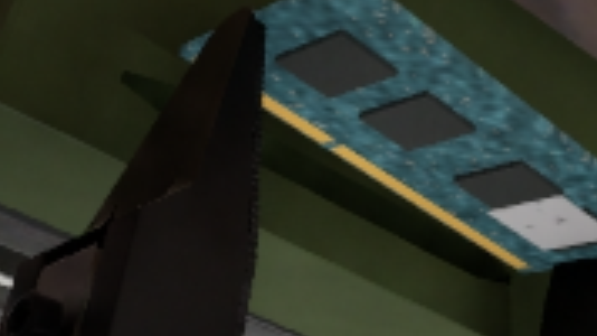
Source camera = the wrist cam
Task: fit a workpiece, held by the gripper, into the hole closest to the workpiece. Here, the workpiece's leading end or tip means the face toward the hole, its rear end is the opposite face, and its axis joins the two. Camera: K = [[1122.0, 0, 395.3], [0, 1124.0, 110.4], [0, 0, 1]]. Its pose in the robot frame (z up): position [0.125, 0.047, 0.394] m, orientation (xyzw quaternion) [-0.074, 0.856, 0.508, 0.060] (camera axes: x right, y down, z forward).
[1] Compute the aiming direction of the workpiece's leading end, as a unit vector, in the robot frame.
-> [0.68, 0.74, 0.01]
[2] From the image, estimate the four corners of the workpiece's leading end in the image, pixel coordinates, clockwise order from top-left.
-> (179, 45), (523, 267), (522, 273), (177, 53)
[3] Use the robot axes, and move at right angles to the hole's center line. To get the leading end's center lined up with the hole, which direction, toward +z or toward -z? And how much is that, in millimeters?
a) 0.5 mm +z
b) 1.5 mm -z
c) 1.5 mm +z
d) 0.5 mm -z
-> c
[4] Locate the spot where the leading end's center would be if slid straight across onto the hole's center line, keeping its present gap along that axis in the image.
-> (363, 179)
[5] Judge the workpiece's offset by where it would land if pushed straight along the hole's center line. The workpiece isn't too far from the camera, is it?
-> Yes, it is.
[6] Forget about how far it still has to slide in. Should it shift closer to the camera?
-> Yes
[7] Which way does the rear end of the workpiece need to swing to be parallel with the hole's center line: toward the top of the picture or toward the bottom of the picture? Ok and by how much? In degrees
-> 4° up
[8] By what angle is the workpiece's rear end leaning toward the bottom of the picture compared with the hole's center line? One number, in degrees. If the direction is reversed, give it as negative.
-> +4
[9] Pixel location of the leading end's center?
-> (372, 173)
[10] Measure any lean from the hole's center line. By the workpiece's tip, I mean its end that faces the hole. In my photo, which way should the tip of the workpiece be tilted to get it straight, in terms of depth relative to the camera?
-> Away from the camera
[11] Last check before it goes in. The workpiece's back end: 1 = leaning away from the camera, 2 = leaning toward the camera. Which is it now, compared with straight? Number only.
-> 1
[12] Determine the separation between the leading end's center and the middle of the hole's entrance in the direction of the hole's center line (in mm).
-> 5.7
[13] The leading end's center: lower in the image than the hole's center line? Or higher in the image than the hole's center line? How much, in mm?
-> 0.3 mm higher
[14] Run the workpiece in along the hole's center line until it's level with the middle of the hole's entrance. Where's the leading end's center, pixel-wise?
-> (347, 183)
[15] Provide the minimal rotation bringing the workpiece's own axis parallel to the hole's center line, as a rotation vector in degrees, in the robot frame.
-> [0, 0, 6]
